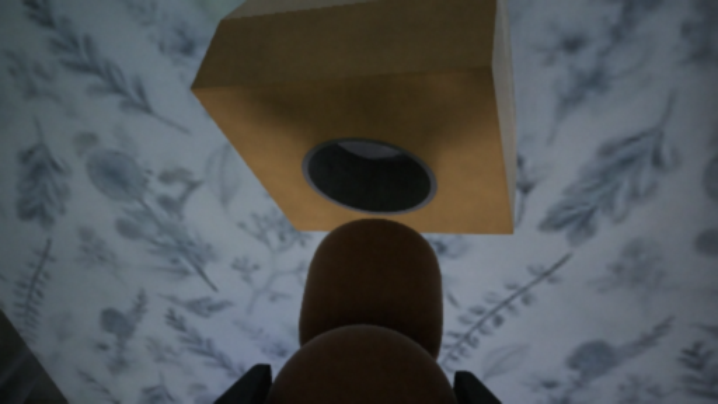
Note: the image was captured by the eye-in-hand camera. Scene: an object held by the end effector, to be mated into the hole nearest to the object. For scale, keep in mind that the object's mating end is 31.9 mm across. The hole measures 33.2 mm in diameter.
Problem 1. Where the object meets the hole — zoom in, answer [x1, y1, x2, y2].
[230, 44, 590, 404]
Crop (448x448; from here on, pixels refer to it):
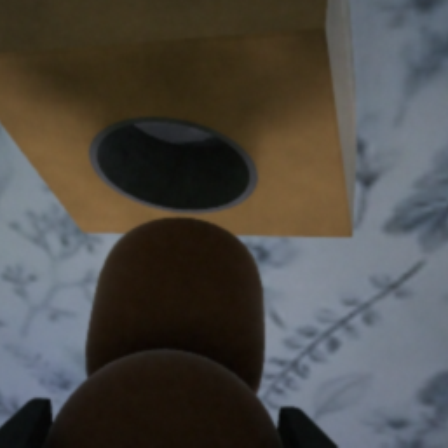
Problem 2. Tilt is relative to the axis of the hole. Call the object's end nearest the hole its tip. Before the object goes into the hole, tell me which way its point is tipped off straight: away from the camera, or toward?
Away
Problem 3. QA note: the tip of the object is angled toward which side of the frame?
Left
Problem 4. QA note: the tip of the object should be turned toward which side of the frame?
Right
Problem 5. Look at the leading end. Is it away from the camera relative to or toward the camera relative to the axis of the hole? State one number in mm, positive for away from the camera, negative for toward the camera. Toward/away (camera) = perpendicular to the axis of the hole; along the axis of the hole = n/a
1.3
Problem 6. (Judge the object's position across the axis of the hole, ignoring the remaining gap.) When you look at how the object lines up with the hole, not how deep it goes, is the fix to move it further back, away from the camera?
No
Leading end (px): [181, 276]
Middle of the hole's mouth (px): [172, 169]
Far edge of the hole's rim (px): [166, 207]
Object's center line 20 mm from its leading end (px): [175, 347]
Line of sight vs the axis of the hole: 57.6 deg
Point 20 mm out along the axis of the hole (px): [155, 252]
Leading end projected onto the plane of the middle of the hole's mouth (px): [199, 178]
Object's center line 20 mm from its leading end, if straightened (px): [163, 374]
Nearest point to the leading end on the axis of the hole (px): [152, 268]
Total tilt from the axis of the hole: 27.8 deg
